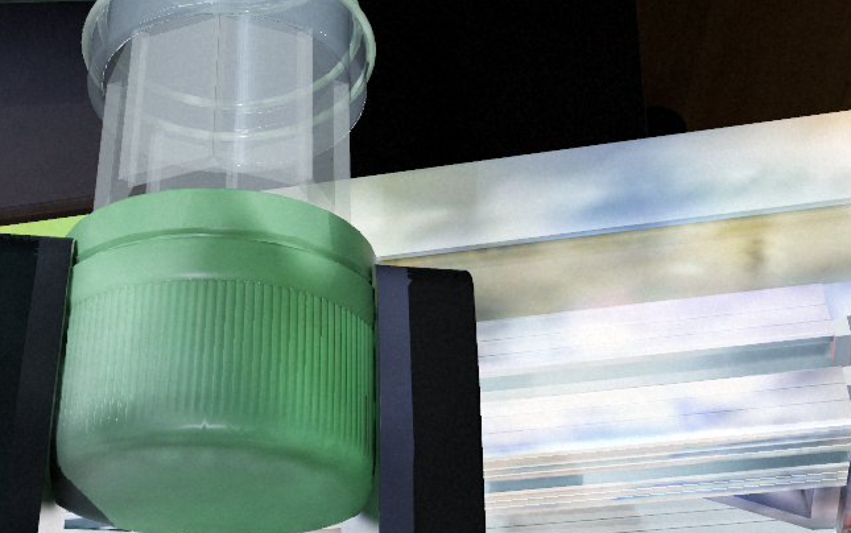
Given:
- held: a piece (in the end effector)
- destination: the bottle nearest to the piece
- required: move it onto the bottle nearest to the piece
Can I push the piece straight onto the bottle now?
No. Swing the piece's tail end 4 deg closer to the camera, pivoting on its leading end. Then slide it straight on.
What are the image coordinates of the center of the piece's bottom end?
(219, 263)
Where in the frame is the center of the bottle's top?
(220, 230)
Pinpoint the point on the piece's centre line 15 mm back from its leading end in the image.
(211, 447)
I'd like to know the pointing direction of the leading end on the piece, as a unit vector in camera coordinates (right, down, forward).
[0.01, -0.85, 0.53]
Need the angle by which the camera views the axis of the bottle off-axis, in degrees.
58 deg
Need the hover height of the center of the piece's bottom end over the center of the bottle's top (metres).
0.003 m
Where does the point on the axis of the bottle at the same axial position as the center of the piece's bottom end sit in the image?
(219, 261)
